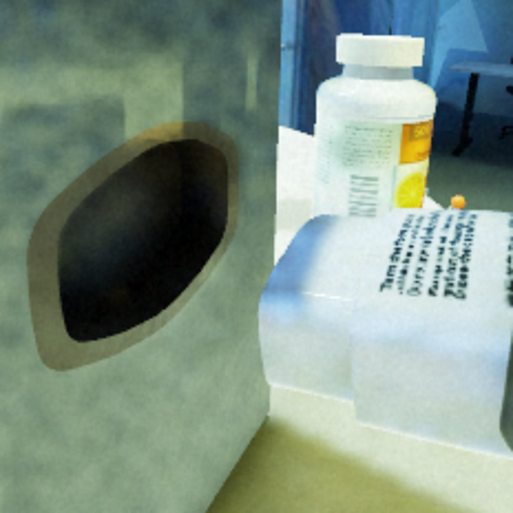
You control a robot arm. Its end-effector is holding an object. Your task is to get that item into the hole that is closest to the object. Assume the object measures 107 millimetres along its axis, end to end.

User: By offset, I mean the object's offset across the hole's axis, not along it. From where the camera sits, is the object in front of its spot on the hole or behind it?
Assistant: behind
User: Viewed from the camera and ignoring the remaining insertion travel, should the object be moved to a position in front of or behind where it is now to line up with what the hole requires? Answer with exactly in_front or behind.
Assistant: in_front
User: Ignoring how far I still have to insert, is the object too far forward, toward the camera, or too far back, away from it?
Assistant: It's too far back.
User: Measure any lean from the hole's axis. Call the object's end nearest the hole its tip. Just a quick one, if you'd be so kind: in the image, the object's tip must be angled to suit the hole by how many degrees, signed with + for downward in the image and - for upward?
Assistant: -7°
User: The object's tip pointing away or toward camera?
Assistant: away
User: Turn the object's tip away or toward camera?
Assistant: toward
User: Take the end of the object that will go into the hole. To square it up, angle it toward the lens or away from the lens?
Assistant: Toward the lens
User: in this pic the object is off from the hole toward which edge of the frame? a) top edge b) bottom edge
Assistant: b
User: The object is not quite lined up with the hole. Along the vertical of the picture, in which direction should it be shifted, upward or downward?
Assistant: Upward
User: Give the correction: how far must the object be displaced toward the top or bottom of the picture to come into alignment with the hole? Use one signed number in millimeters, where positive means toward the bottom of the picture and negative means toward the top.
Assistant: -4.0 mm
